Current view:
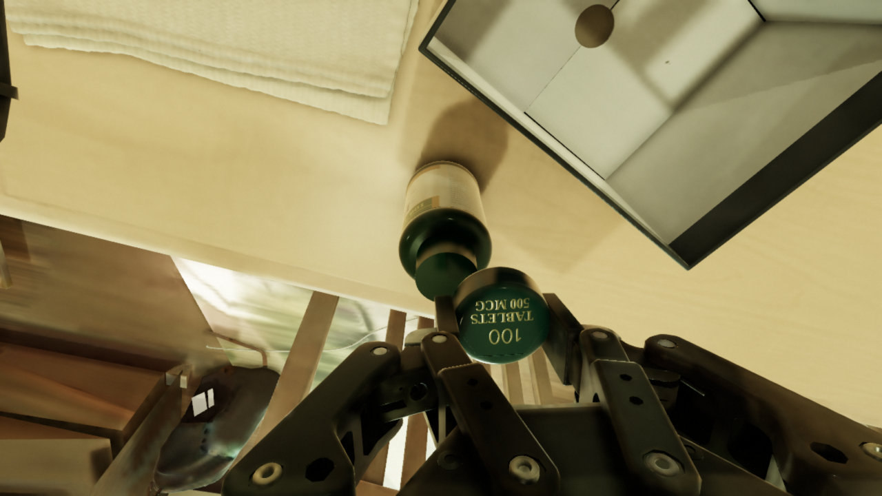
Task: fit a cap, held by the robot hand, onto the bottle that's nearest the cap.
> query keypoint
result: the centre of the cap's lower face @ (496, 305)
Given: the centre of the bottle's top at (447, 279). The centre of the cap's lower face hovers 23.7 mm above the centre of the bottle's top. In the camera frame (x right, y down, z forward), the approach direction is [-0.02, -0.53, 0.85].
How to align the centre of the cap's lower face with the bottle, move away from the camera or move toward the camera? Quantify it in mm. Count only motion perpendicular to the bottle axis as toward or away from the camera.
Away, 0.1 mm
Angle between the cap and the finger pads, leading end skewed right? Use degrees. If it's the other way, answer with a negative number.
1.8
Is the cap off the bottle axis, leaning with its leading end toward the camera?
No
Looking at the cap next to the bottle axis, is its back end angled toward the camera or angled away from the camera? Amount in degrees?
Toward, 5.4 deg
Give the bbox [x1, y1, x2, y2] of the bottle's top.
[415, 252, 478, 303]
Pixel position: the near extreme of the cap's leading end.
(492, 266)
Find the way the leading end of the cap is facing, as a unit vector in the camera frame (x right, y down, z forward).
[-0.01, -0.44, 0.90]
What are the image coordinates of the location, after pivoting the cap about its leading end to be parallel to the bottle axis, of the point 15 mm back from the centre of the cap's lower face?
(501, 330)
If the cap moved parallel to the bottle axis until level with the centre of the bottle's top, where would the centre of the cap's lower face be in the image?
(489, 273)
